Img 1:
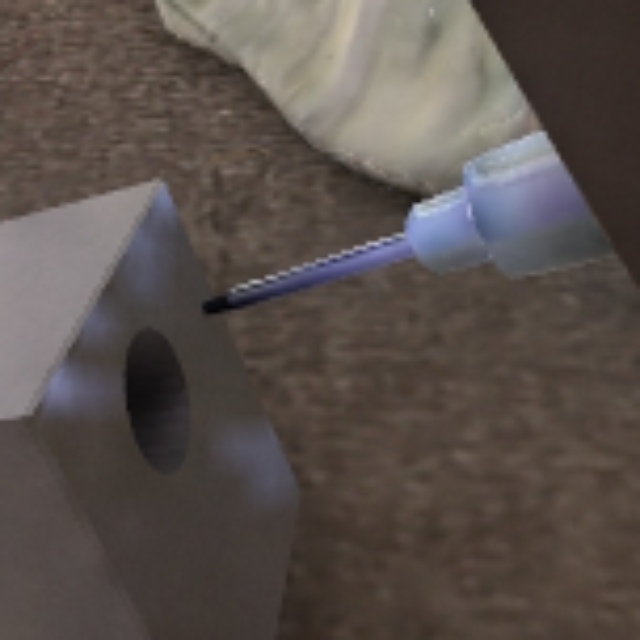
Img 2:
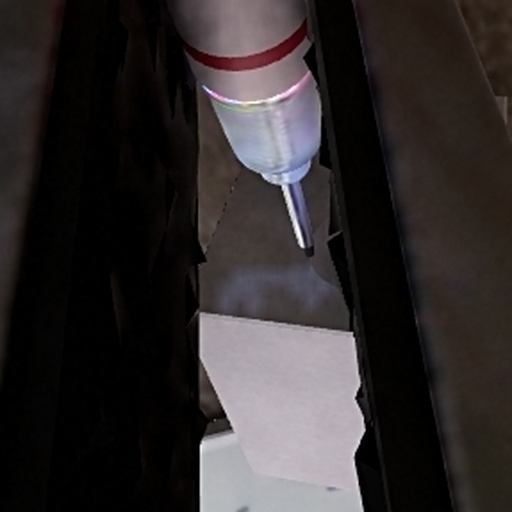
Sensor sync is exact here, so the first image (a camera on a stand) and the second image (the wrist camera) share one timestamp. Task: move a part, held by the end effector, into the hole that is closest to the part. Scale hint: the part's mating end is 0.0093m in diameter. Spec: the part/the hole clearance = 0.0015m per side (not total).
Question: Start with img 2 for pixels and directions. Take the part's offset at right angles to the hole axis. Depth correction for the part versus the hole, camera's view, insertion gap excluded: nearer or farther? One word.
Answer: farther
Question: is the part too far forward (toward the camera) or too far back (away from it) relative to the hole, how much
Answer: too far forward, 3.6 mm
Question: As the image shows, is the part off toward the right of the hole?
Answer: No
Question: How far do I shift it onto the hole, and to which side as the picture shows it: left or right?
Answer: 5.8 mm to the right
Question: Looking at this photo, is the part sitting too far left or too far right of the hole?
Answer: It's sitting too far left.
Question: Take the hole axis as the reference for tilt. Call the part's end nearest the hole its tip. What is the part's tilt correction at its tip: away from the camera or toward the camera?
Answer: The tip needs 9.9° toward the camera.
